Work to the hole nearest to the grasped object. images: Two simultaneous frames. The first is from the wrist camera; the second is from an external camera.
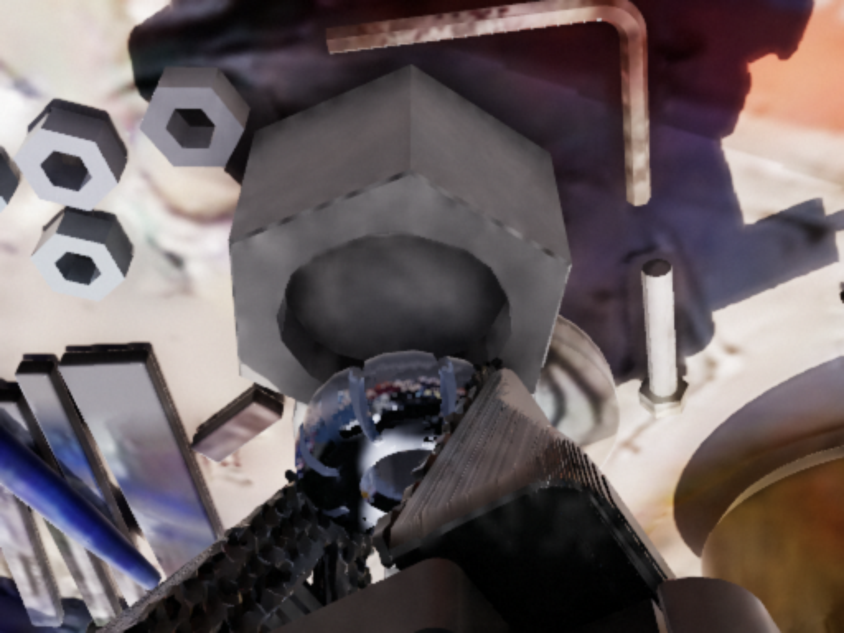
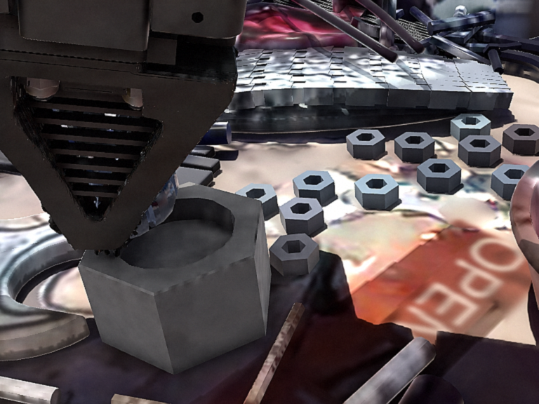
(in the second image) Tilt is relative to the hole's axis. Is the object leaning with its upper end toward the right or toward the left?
Its upper end is leaning toward the left.
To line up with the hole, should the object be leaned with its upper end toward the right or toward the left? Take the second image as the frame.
Its upper end should be leaned toward the right.
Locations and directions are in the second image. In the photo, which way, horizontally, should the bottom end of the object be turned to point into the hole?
Left
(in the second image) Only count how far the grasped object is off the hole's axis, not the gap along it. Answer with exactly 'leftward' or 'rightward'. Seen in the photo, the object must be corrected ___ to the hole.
rightward
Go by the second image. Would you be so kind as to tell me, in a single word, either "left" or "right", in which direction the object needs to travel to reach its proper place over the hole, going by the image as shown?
right
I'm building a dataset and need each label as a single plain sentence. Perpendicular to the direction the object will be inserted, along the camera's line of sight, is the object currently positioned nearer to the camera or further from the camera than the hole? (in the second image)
It is positioned further from the camera.
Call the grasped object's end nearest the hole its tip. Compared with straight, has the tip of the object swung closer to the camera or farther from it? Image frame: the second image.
farther
